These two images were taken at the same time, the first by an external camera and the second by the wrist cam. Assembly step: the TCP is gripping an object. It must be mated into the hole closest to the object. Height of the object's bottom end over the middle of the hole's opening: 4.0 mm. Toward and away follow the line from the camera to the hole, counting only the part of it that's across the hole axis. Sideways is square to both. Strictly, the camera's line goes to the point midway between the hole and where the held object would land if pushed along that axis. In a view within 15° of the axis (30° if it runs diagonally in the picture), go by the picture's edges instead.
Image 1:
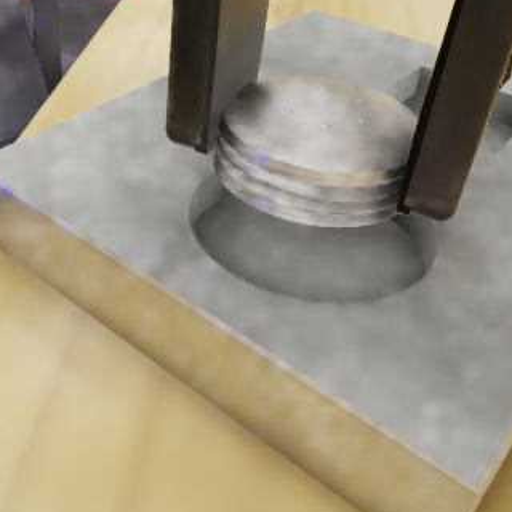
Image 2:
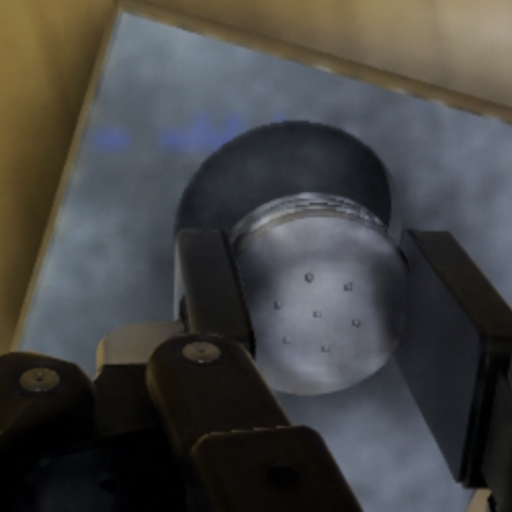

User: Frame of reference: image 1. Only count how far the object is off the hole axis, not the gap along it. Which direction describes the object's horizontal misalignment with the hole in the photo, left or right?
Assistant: Left
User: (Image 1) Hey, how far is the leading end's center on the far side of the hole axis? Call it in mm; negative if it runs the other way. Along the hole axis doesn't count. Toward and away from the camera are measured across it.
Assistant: 8
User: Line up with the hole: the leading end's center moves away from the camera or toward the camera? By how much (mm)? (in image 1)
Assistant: toward, 8 mm
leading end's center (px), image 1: (312, 167)
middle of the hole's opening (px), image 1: (310, 217)
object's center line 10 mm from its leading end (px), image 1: (323, 109)
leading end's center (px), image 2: (305, 284)
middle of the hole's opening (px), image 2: (287, 231)
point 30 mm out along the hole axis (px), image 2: (328, 314)
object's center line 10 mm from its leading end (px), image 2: (317, 312)
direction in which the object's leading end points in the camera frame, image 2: [0.00, -0.36, 0.93]
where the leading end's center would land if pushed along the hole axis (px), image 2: (300, 273)
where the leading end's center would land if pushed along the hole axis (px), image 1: (308, 188)
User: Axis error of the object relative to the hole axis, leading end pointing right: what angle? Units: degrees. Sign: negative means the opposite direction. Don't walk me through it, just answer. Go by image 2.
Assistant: 0.8
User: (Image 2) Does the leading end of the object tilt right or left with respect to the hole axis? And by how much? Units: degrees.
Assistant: right, 0.8°
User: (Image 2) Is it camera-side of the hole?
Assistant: No.
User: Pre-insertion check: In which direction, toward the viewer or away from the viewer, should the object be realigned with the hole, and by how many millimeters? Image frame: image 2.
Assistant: Toward the viewer, 8 mm
